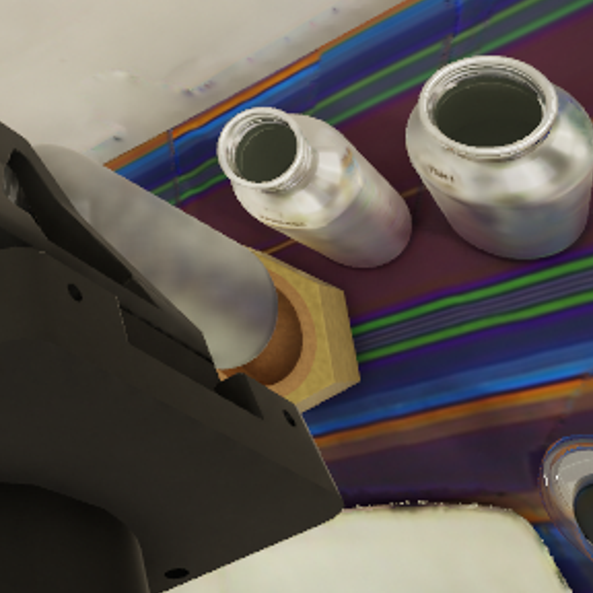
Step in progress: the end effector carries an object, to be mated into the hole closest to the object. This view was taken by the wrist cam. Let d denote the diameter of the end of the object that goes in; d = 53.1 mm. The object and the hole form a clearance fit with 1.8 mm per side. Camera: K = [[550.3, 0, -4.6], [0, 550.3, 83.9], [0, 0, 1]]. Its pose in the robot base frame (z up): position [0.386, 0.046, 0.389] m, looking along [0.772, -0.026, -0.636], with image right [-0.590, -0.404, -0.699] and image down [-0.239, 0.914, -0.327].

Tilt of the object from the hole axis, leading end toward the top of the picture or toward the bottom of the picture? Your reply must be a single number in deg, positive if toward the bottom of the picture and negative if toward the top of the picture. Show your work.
Leading end at (217, 302)
50 mm back along its center line: (149, 272)
If it were straight, that would be at (158, 292)
The difference has a component of 18.2 px toward the top of the picture
At about 2.79 px/mm, that's 18.2 / 2.79 = 6.5 mm
Its tail end leans asin(6.5 / 50) = 7° that way, so its leading end points toward the bottom of the picture
Final answer: 7

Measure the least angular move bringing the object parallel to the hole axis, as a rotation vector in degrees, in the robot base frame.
[-5, -8, 0]

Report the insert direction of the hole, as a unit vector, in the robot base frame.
[0.00, 0.00, -1.00]

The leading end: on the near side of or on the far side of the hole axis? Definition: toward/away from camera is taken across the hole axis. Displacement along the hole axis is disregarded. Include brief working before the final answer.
Leading end at (217, 302), hole at (246, 328)
Gap along the axis ≈ 86.2 mm
Pushed straight in, it lands at (289, 314)
Its miss has a component of 44.0 px to the near side
Scale that way ≈ 1.95 px/mm
Offset = 44.0 / 1.95 = 22.6 mm
Final answer: near side

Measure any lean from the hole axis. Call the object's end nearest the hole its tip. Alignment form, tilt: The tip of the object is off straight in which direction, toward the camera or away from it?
The tip is off straight by 5° toward the camera.

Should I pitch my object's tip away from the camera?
Yes.

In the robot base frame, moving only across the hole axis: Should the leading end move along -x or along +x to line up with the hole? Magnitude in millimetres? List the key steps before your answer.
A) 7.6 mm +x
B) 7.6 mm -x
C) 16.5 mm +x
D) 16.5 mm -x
Move toward the bottom of the picture ≈ 10.0 mm, along [-0.41, 0.91, 0.00]
Move to the far side ≈ 22.6 mm, along [0.91, 0.41, 0.00]
x: 10.0 × -0.41 + 22.6 × 0.91 = 16.5 mm
Final answer: C

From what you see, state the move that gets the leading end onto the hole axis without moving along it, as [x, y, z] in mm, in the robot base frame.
[16.5, 18.4, 0.0]

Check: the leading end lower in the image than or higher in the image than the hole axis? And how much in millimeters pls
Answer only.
higher, 10.0 mm
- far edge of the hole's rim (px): (197, 321)
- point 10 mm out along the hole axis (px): (239, 327)
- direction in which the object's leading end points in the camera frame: [0.74, 0.43, 0.52]
